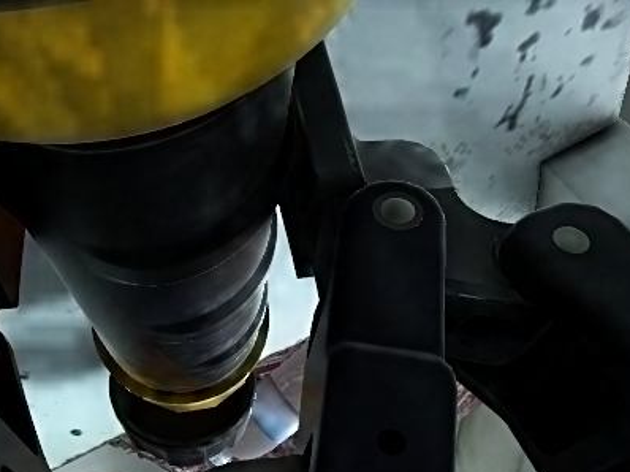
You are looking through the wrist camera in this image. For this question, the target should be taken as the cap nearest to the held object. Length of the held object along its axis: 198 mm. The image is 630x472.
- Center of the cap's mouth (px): (182, 379)
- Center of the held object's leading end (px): (186, 343)
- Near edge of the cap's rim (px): (188, 441)
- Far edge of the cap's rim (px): (177, 324)
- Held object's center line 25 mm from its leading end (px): (180, 317)
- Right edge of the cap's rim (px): (249, 373)
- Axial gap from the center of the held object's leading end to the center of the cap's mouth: 17.9 mm
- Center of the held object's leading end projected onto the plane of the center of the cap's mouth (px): (188, 371)
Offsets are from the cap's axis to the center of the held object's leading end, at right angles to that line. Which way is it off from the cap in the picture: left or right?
Right
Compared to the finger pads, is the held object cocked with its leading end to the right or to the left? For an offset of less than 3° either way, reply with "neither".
neither
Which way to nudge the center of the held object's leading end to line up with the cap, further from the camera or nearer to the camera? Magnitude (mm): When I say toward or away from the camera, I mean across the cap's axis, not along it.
3.0 mm nearer
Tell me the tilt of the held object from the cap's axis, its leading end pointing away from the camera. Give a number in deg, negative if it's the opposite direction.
17
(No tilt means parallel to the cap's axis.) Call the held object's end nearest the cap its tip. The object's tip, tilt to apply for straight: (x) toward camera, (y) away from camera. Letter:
x
